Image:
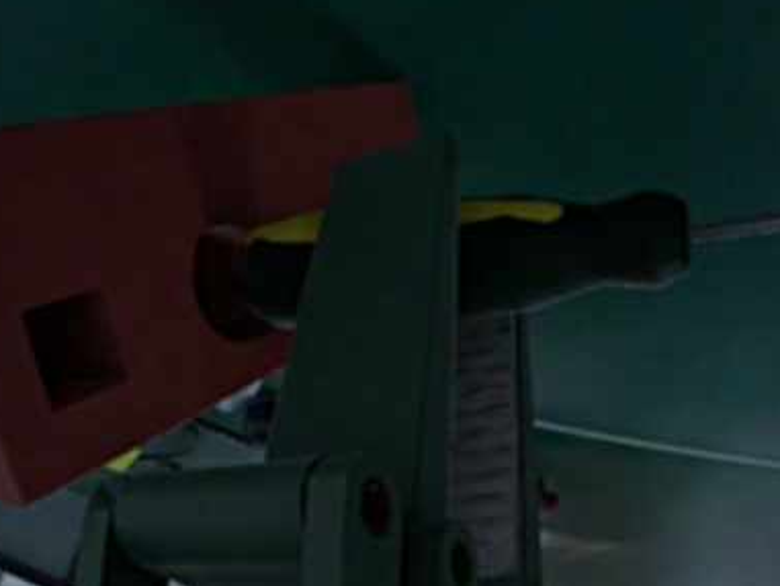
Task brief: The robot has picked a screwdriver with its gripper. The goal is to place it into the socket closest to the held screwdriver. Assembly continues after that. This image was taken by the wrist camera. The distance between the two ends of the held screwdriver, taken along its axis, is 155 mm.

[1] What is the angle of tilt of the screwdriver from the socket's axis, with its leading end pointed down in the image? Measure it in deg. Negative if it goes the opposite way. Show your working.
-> Leading end at (246, 275)
50 mm back along its center line: (457, 259)
If it were straight, that would be at (446, 238)
The difference has a component of 22.8 px down in the image
At about 5.46 px/mm, that's 22.8 / 5.46 = 4.2 mm
Its tail end leans asin(4.2 / 50) = 5° that way, so its leading end points up in the image
Answer: -5

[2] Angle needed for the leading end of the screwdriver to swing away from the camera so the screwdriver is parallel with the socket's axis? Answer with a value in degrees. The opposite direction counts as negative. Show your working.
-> If it were straight, the screwdriver would be seen about 47° from end-on
It's seen about 51° from end-on
Its tail end leans 51 - 47 = 4° away from the camera, so its leading end points towards the camera
Answer: +4

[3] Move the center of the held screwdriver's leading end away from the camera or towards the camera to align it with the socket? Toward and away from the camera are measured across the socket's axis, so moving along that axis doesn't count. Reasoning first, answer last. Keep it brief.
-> Leading end at (246, 275), socket at (236, 284)
Gap along the axis ≈ 1.1 mm
Pushed straight in, it lands at (242, 275)
Its miss has a component of 7.5 px away from the camera
Scale that way ≈ 3.18 px/mm
Offset = 7.5 / 3.18 = 2.4 mm
Answer: towards

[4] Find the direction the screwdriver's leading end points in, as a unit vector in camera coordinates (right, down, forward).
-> [-0.90, 0.14, 0.42]
